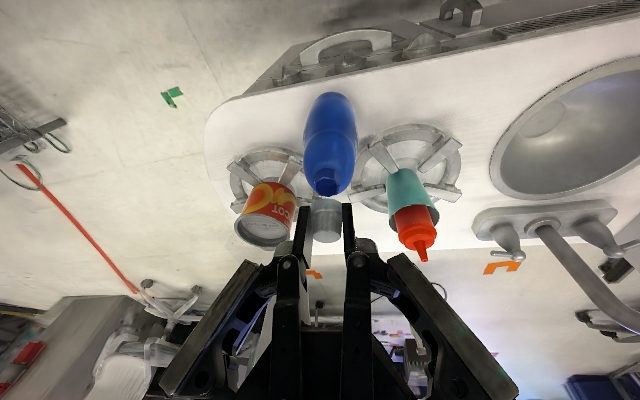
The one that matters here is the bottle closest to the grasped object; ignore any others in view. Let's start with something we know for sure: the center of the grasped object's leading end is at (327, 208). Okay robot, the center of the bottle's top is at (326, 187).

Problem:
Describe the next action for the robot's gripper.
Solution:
Tilt the grasped object's back end 3° left and 10° towards the camera, pivoting on its leading end. Move the grasped object 1.9 mm left and 10.5 mm towards the camera. Then push it straight on.
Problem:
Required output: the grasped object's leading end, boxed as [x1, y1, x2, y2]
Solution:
[310, 197, 344, 217]
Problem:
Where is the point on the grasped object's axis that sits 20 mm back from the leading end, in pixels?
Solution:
(326, 232)
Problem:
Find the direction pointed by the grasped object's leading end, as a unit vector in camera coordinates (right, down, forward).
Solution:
[0.04, -0.80, 0.59]
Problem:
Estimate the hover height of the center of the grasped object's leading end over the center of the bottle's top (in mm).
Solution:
10.8 mm
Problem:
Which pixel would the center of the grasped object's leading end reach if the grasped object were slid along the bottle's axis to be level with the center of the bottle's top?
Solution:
(328, 198)
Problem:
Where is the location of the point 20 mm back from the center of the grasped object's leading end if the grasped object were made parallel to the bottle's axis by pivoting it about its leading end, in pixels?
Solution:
(325, 229)
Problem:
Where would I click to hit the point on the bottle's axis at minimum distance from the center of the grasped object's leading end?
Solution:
(325, 197)
